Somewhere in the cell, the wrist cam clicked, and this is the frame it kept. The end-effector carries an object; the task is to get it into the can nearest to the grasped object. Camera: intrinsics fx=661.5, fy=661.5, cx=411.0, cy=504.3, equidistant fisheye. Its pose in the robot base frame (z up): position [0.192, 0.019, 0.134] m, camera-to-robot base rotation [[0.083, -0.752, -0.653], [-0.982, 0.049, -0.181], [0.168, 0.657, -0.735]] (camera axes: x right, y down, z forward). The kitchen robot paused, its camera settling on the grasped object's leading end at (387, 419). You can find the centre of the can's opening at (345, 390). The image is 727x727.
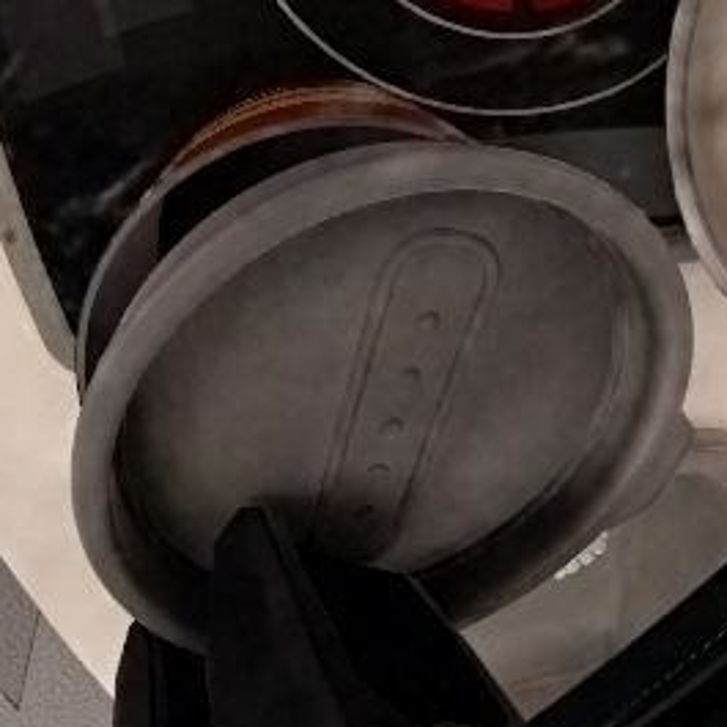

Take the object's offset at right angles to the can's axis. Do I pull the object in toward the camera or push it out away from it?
Push it out away from the camera, 0.8 mm.
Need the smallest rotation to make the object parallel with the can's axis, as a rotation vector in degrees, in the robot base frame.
[-12, 6, 0]
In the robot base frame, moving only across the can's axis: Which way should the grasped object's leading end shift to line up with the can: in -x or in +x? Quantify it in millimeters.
1.6 mm -x
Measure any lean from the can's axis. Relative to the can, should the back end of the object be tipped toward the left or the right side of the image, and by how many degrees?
Toward the left side, 10 degrees
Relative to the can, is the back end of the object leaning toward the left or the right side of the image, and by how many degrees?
Toward the right side, 10 degrees
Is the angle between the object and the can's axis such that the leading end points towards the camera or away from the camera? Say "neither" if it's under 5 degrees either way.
Towards
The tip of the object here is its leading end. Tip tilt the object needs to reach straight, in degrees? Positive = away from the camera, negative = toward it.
+8°
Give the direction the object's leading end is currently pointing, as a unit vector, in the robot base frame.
[0.10, 0.21, -0.97]
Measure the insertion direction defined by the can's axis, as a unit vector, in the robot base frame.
[0.00, 0.00, -1.00]
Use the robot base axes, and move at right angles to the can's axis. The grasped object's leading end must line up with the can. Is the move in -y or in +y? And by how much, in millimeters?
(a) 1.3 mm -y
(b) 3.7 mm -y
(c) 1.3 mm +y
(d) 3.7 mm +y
d
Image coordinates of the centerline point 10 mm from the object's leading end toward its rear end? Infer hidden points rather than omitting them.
(420, 481)
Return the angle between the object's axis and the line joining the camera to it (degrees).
45
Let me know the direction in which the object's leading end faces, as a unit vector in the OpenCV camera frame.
[-0.36, -0.70, 0.61]
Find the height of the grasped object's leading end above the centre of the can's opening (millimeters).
8.9
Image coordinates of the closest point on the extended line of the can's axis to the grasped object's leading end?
(352, 432)
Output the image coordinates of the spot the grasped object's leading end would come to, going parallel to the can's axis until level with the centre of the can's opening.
(376, 377)
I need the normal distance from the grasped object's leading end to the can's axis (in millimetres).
4.1
